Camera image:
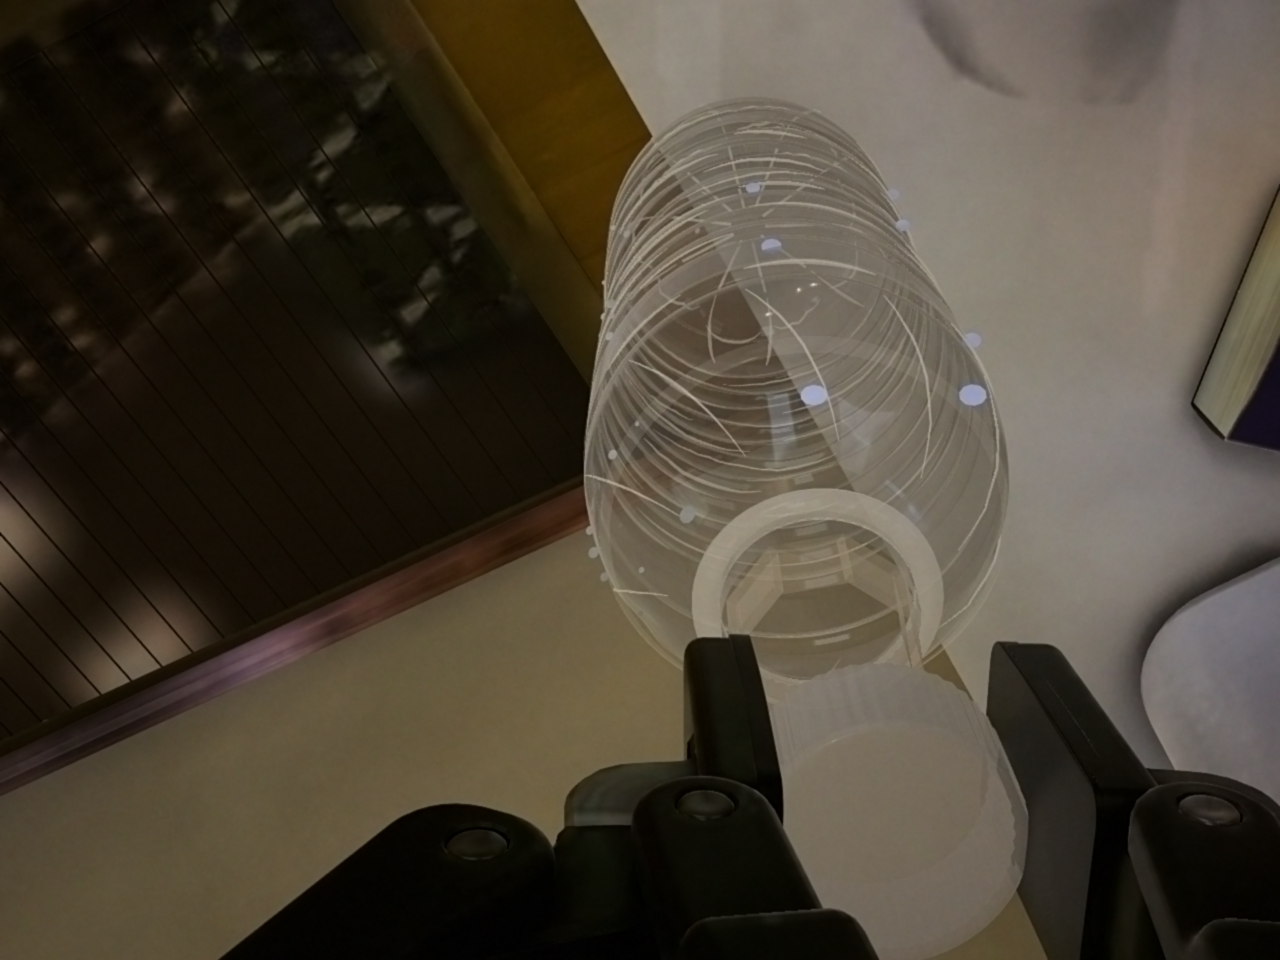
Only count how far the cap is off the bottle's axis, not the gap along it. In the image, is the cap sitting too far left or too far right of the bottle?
Right
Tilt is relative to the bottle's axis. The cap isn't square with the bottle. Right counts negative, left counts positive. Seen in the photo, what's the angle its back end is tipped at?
-2°
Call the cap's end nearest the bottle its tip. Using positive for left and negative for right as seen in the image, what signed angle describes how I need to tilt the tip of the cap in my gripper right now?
-2°
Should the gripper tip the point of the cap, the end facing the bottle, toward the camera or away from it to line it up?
Toward the camera
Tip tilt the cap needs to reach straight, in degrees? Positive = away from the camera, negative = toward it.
-7°
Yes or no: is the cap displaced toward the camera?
No
